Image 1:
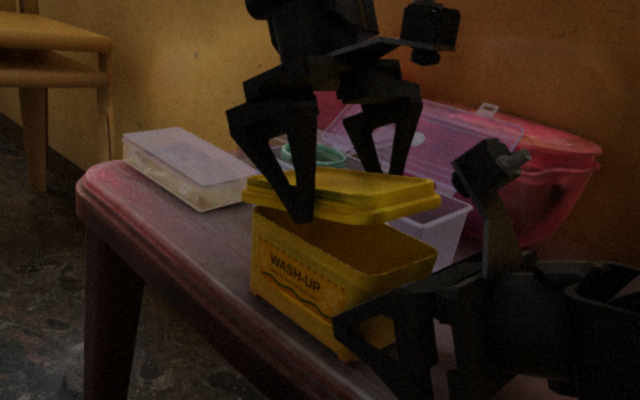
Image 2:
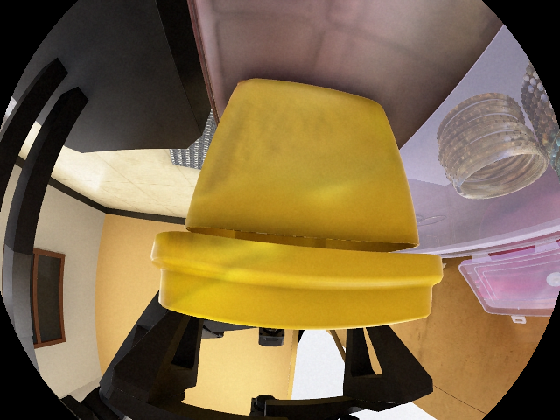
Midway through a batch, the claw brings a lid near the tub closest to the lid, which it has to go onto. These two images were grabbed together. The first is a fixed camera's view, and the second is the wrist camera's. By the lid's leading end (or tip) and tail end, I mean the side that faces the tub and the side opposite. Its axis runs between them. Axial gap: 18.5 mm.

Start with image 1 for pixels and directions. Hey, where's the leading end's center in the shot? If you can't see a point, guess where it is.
(336, 202)
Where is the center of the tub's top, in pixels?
(342, 229)
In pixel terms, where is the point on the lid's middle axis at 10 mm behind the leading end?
(336, 189)
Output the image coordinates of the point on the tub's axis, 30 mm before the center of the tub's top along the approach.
(349, 191)
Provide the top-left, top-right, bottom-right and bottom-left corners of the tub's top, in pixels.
(244, 207), (322, 193), (446, 252), (370, 280)
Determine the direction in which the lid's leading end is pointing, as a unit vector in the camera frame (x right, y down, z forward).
[0.02, 0.98, 0.19]
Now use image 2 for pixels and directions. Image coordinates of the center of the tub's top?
(289, 253)
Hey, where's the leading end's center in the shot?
(284, 287)
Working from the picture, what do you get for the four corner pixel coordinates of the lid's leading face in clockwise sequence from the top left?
(133, 216), (459, 252), (323, 300), (219, 290)
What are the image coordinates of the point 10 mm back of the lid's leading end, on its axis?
(283, 306)
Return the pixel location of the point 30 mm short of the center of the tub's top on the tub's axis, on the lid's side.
(285, 305)
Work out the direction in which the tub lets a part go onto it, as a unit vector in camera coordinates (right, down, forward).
[0.07, -0.95, 0.29]
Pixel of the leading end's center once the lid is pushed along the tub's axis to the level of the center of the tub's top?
(287, 252)
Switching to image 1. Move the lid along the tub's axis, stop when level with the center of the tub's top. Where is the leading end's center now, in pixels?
(332, 225)
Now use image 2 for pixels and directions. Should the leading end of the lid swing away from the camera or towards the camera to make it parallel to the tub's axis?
towards
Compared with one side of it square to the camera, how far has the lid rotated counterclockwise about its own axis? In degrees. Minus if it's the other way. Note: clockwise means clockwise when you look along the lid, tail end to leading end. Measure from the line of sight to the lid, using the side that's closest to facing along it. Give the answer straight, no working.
-8
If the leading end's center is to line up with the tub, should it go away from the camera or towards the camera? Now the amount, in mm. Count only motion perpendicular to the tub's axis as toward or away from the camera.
8 mm away
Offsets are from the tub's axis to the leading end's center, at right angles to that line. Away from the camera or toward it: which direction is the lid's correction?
Away from the camera.
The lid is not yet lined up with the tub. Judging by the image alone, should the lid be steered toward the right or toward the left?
Toward the right
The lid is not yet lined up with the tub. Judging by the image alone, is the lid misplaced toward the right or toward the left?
Toward the left
